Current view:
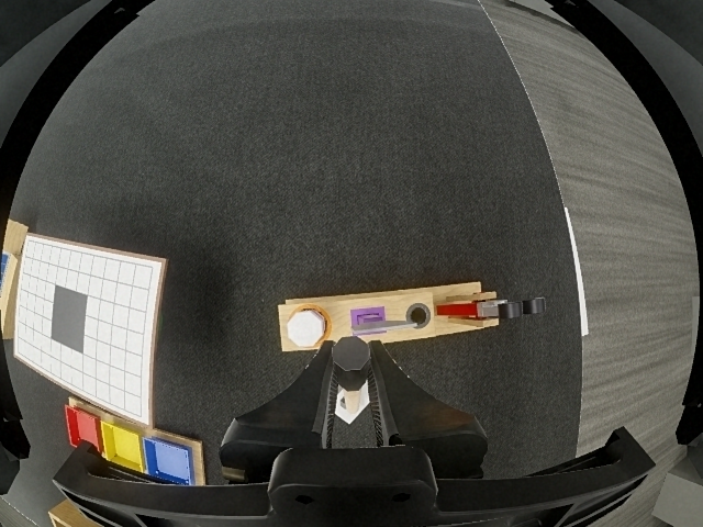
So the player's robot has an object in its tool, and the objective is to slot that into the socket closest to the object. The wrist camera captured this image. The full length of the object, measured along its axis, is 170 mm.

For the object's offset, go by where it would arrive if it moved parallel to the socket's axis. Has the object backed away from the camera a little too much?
Yes

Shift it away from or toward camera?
Toward

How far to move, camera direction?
3.6 mm toward the camera.

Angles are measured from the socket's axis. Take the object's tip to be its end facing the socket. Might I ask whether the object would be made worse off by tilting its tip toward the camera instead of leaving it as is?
No

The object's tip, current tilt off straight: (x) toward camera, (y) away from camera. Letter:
y

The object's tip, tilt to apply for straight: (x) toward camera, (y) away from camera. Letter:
x

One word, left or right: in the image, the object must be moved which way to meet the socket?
left
